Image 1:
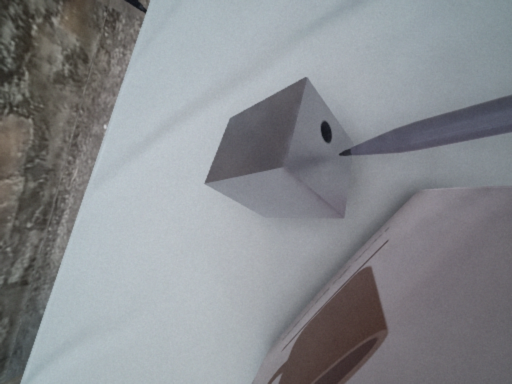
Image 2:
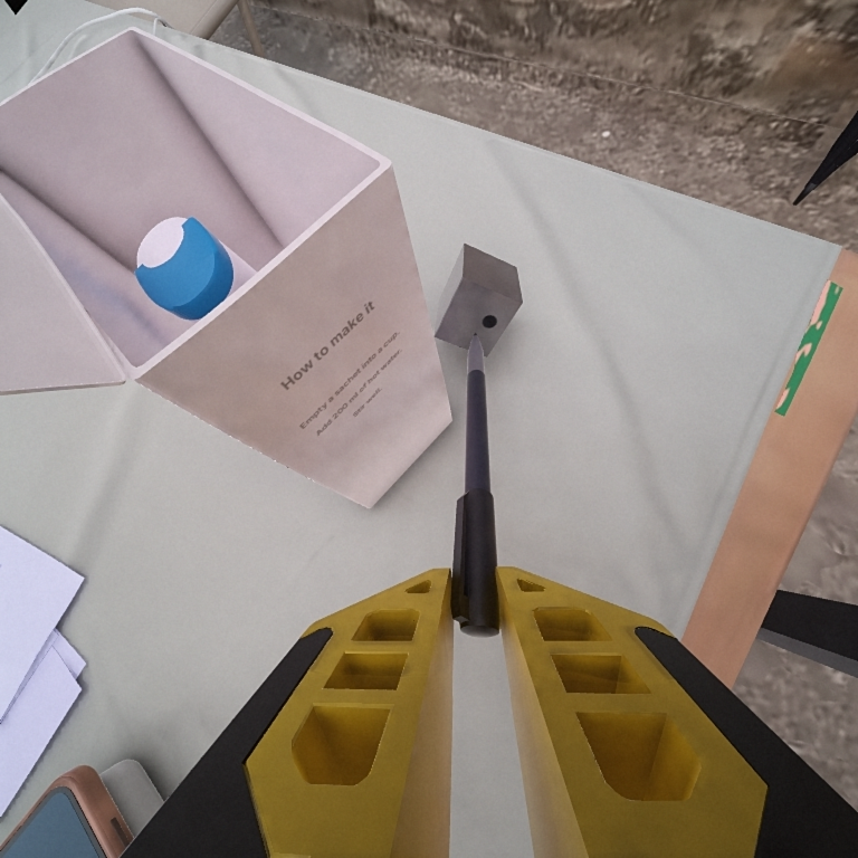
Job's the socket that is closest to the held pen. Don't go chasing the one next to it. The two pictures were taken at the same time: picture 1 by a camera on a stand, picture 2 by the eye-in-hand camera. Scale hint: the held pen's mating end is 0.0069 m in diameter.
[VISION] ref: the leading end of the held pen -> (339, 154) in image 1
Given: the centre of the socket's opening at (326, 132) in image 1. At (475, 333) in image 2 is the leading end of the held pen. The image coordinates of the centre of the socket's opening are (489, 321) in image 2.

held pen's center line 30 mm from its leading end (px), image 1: (447, 129)
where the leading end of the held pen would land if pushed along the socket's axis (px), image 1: (336, 155)
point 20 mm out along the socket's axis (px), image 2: (490, 343)
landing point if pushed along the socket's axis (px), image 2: (475, 332)
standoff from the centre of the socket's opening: 1.2 mm
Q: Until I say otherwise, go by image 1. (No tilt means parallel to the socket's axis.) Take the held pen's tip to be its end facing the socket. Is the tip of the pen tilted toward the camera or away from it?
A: away
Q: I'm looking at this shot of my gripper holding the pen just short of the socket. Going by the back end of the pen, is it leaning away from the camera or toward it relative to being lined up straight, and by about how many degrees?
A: Toward the camera, 5°
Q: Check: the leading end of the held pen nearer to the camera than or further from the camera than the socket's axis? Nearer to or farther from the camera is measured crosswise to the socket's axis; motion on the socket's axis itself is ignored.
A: further
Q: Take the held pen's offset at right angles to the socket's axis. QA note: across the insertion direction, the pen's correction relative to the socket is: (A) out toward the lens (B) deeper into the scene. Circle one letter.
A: A
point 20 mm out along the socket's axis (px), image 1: (391, 112)
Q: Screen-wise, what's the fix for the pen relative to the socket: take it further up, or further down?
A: Take it further up on the screen.
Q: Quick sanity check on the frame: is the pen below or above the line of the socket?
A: Below
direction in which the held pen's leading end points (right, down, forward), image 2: [0.09, -0.70, 0.71]
